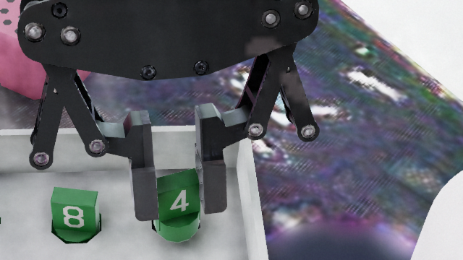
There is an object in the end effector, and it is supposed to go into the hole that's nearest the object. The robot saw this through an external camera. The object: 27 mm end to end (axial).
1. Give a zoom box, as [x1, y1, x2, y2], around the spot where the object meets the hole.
[100, 120, 240, 260]
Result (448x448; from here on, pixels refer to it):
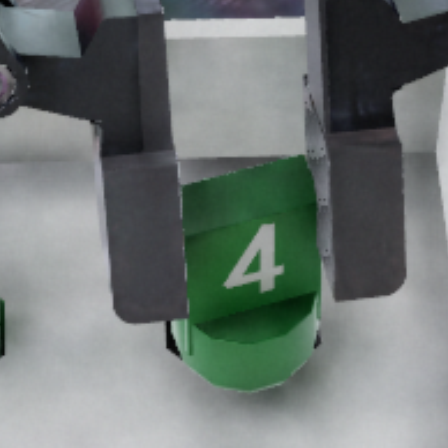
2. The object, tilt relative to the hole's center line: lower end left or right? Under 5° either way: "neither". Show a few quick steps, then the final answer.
Lower end at (245, 340)
20 mm back along its center line: (244, 234)
If it were straight, that would be at (252, 232)
The difference has a component of 7.1 px left
At about 9.27 px/mm, that's 7.1 / 9.27 = 0.8 mm
Its back end leans asin(0.8 / 20) = 2° that way, so its lower end points right
Answer: neither
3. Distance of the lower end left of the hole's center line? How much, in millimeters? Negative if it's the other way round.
-0.6
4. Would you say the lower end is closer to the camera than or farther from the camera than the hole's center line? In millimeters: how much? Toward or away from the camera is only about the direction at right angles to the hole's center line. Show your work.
Lower end at (245, 340), hole at (241, 319)
Gap along the axis ≈ 3.3 mm
Pushed straight in, it lands at (244, 357)
Its miss has a component of 37.3 px closer to the camera
Scale that way ≈ 7.15 px/mm
Offset = 37.3 / 7.15 = 5.2 mm
Answer: 5.2 mm closer
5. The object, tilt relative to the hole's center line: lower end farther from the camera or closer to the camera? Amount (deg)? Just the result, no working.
1° farther
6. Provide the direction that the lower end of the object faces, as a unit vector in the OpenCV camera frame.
[-0.04, 0.65, 0.76]
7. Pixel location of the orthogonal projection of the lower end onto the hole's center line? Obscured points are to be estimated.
(242, 302)
